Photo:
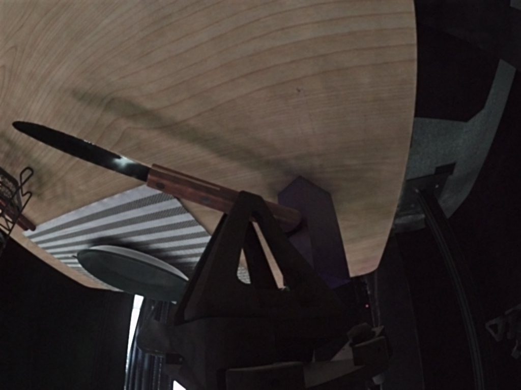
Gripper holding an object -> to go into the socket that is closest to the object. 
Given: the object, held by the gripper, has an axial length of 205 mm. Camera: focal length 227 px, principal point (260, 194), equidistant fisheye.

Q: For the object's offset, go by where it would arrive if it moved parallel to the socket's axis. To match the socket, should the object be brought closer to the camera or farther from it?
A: Farther
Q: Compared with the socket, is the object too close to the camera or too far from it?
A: Too close
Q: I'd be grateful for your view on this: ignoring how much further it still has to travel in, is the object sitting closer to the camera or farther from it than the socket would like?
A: closer
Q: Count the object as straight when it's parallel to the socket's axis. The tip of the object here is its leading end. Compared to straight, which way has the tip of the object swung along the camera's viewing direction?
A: Toward the camera
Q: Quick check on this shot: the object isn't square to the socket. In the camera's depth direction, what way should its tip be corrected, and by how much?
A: Away from the camera, 3.6°
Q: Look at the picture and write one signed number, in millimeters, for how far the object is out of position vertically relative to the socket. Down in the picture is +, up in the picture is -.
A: -4.1 mm
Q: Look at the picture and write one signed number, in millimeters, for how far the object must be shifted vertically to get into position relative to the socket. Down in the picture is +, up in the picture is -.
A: +4.1 mm
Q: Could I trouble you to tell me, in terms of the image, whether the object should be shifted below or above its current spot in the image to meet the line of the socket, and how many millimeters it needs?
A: Below, 4.1 mm
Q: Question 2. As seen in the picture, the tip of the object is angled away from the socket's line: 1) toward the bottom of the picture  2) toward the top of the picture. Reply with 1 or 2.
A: 2
